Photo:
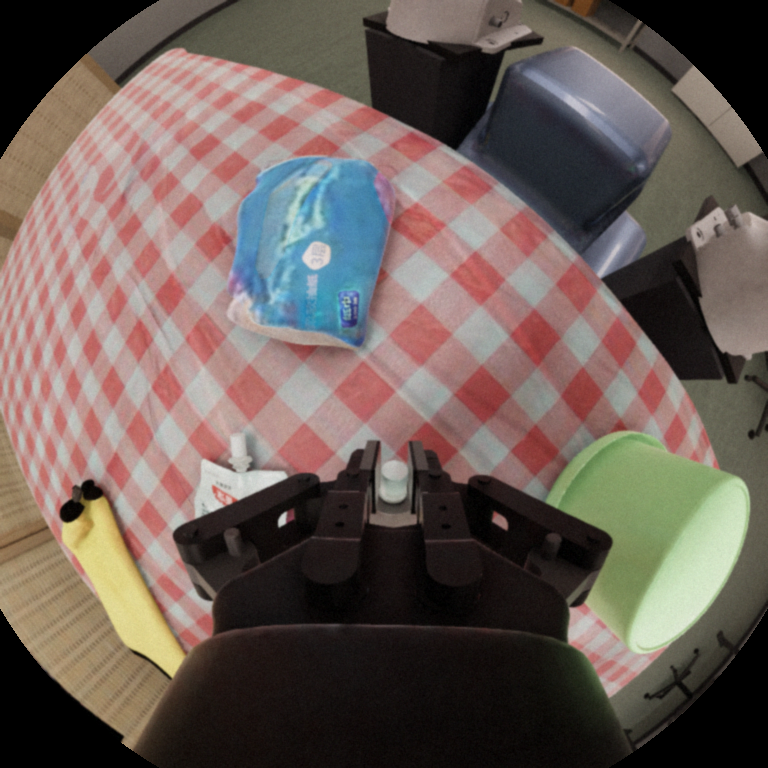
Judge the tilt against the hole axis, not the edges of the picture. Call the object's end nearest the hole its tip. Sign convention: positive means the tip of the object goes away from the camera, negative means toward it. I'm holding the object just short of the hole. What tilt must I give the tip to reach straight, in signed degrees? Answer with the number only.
-7

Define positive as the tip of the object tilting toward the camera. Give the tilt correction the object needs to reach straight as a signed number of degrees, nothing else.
7
